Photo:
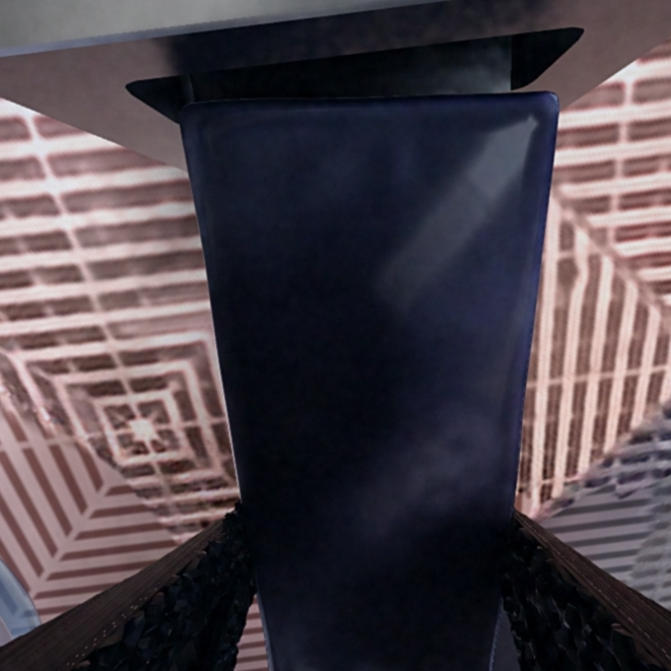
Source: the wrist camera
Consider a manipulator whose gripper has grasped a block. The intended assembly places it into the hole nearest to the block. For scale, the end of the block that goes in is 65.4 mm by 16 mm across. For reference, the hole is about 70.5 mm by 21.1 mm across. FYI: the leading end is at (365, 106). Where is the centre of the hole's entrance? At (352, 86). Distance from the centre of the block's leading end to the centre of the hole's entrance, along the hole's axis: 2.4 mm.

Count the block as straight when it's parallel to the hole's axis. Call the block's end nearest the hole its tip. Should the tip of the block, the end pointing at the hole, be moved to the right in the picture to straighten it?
No

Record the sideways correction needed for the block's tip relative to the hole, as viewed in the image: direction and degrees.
Left, 4°
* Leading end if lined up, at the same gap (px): (353, 102)

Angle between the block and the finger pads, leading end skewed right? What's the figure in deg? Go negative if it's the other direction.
-1
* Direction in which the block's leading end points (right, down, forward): [-0.03, -0.96, -0.29]
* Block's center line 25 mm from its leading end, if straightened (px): (377, 248)

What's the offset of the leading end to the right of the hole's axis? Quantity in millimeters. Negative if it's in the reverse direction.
2

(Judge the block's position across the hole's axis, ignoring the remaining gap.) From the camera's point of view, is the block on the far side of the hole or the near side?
The far side

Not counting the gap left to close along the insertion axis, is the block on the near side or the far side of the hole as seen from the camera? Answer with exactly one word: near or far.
far

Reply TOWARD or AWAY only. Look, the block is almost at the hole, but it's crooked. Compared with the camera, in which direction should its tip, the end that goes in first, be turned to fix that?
TOWARD
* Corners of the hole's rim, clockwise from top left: (113, 83), (595, 24), (527, 88), (185, 129)
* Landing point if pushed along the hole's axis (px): (363, 91)
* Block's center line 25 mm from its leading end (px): (368, 249)

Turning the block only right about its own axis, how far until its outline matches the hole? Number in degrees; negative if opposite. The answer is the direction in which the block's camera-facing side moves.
2

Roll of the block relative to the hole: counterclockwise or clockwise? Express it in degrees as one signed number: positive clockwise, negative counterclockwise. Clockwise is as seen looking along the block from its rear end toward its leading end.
-2
